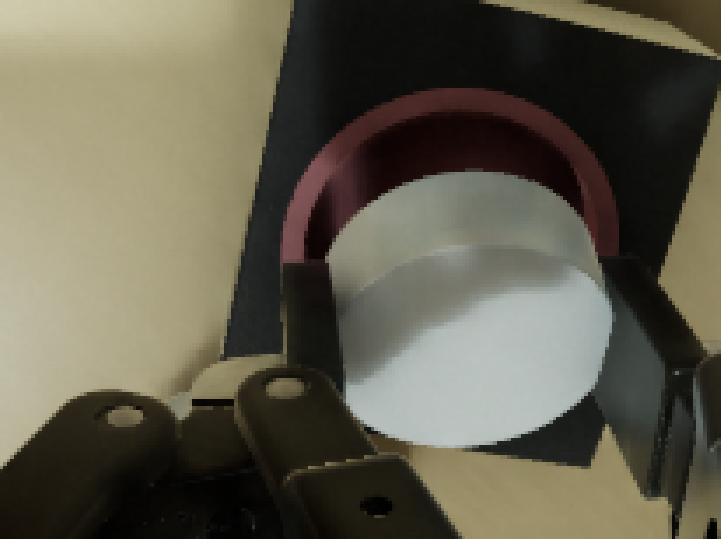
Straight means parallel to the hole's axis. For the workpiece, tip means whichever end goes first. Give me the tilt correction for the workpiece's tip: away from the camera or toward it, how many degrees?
Away from the camera, 18°
